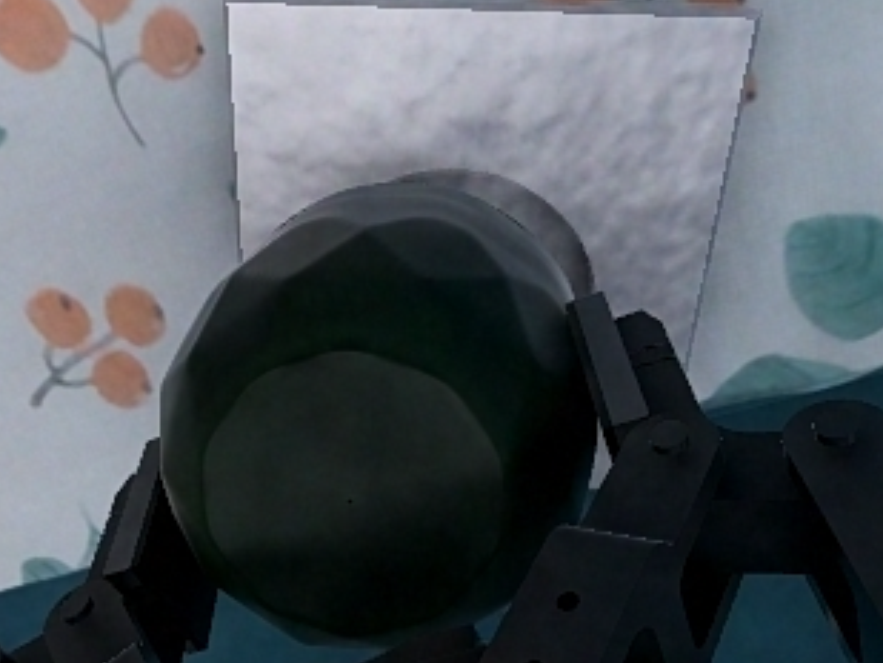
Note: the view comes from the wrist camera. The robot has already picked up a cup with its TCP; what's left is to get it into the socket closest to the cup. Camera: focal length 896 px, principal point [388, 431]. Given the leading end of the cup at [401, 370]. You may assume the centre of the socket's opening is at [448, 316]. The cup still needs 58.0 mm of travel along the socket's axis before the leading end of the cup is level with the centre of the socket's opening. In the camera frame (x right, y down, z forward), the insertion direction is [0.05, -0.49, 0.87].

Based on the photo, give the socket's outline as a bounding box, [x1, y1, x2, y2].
[304, 169, 596, 441]
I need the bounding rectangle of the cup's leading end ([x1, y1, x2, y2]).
[225, 182, 588, 535]
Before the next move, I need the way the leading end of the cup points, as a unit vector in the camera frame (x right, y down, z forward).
[0.12, -0.34, 0.93]
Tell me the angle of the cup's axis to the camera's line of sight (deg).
16.9
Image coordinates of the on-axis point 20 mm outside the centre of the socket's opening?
[449, 346]
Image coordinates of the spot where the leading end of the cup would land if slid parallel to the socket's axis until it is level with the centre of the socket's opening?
[408, 277]
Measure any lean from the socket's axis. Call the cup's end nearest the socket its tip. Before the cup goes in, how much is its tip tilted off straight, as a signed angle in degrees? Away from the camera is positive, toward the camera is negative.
+9.9°
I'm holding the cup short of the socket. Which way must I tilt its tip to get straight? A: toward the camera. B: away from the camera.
A
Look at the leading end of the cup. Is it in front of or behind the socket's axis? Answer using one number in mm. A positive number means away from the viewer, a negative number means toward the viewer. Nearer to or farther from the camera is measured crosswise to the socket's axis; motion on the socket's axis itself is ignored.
-11.2
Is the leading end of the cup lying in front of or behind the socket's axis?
In front
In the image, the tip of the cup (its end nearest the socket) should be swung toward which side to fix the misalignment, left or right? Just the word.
left
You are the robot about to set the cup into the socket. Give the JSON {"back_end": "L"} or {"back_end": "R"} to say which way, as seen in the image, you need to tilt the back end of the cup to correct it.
{"back_end": "R"}
